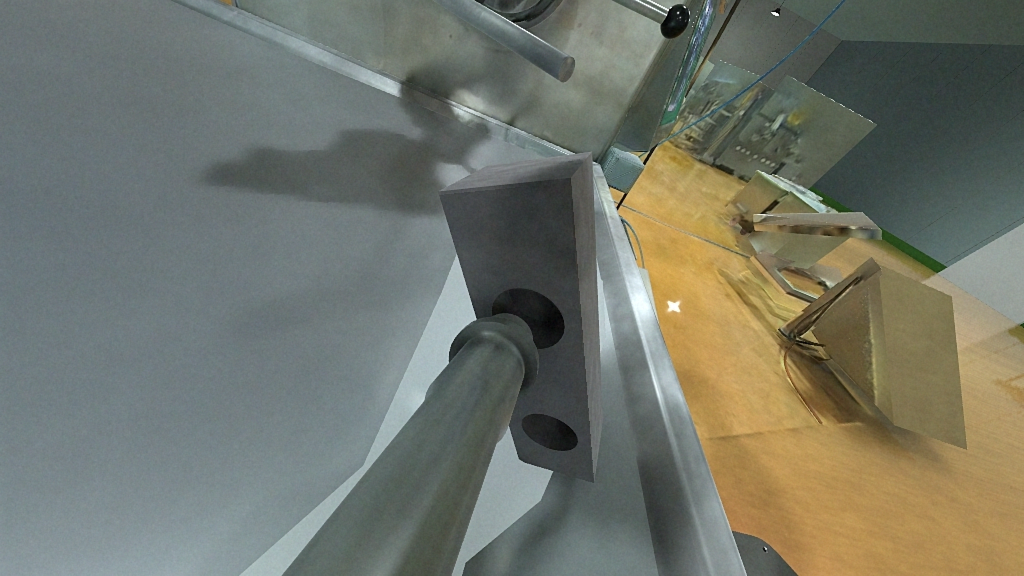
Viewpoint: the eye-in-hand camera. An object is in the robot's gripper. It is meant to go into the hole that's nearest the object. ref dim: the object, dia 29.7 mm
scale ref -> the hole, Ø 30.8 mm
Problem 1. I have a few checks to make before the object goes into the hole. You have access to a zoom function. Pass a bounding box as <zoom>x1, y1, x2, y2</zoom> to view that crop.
<zoom>320, 196, 700, 576</zoom>
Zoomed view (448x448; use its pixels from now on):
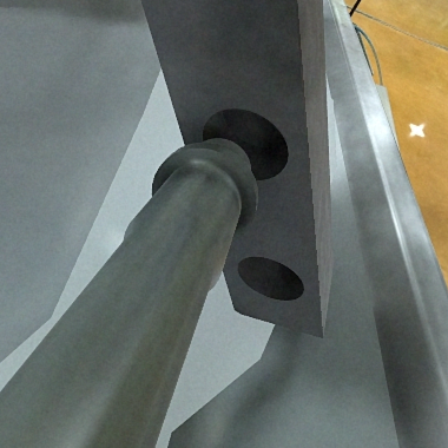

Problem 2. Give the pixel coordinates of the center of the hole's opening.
(243, 146)

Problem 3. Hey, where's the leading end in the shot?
(220, 167)

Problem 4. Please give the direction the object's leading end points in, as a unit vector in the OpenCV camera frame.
[0.20, -0.23, 0.95]

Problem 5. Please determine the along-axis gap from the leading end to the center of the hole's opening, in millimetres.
8 mm

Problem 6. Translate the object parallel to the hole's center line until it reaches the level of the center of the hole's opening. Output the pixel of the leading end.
(228, 152)

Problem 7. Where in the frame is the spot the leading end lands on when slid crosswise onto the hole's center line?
(236, 161)

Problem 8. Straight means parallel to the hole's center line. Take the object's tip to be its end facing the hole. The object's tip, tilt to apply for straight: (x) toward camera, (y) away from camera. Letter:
x

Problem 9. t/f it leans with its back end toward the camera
true

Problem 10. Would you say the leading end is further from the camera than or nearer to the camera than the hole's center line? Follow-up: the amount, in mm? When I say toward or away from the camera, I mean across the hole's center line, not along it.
Further, 6 mm

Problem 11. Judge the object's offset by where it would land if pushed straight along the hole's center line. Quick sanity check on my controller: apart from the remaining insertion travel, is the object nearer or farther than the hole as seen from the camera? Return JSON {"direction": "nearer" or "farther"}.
{"direction": "farther"}

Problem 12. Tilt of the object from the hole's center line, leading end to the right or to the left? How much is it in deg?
Left, 1°
